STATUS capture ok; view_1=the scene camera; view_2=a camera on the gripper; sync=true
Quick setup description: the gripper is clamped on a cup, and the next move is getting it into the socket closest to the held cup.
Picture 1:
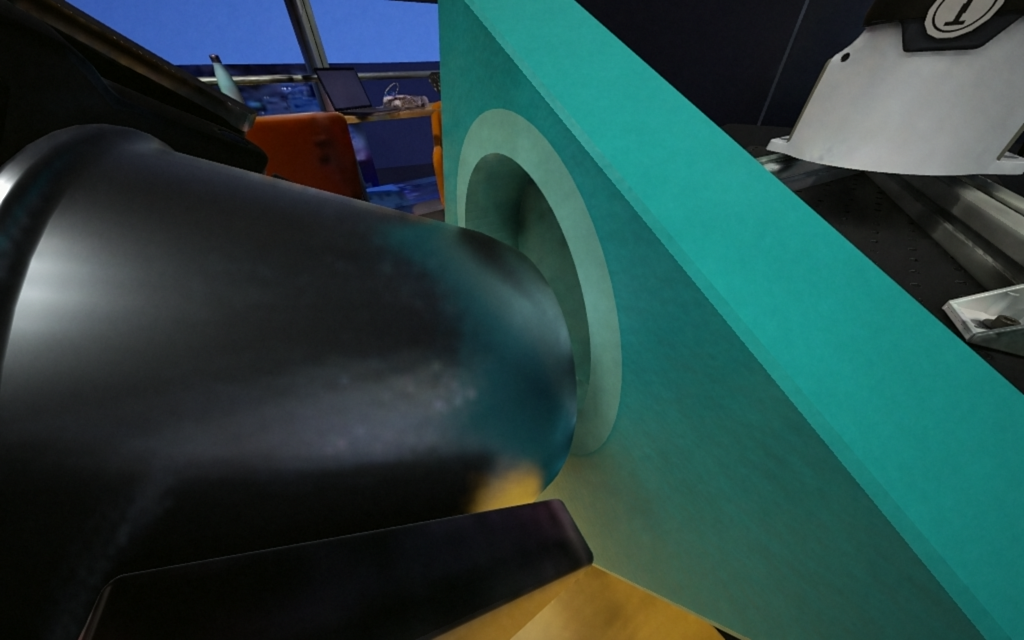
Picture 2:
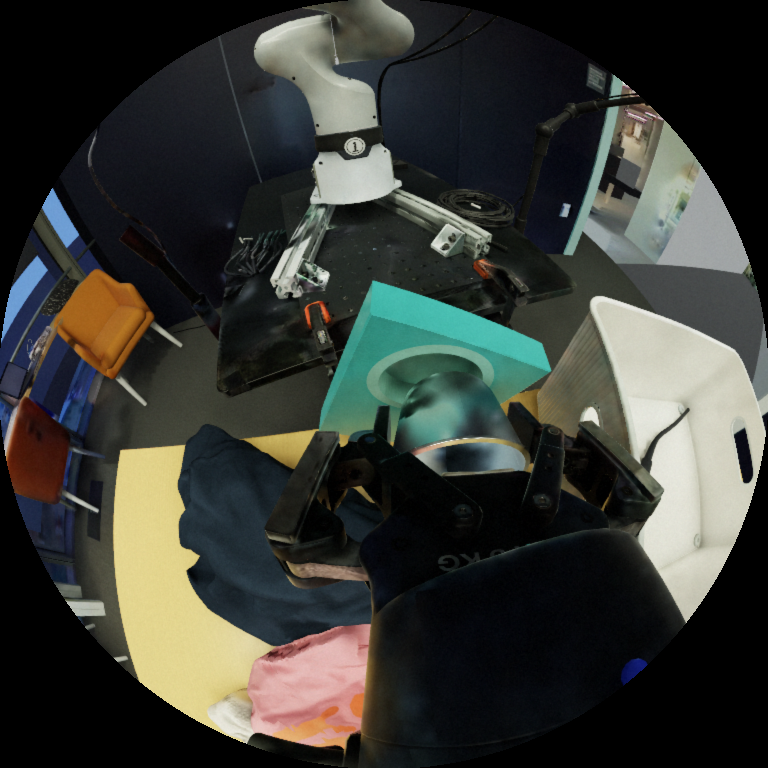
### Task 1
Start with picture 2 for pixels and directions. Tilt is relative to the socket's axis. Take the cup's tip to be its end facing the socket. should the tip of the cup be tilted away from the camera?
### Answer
no

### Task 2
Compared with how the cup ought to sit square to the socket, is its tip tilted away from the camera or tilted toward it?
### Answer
Away from the camera

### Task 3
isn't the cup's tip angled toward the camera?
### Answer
no

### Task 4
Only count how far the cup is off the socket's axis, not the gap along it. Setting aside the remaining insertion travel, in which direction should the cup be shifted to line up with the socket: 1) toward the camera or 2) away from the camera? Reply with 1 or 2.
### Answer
1

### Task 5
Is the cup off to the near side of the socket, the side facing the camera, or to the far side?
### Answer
far

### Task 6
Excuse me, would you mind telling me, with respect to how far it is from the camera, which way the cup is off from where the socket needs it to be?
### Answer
Too far from the camera

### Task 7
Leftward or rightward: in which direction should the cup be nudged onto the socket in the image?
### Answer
Leftward

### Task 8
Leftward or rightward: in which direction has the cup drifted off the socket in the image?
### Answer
Rightward

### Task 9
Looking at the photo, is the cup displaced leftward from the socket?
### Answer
No

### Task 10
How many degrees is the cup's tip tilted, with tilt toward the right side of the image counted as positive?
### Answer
-3°

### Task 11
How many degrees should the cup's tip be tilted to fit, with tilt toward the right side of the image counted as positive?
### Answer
3°
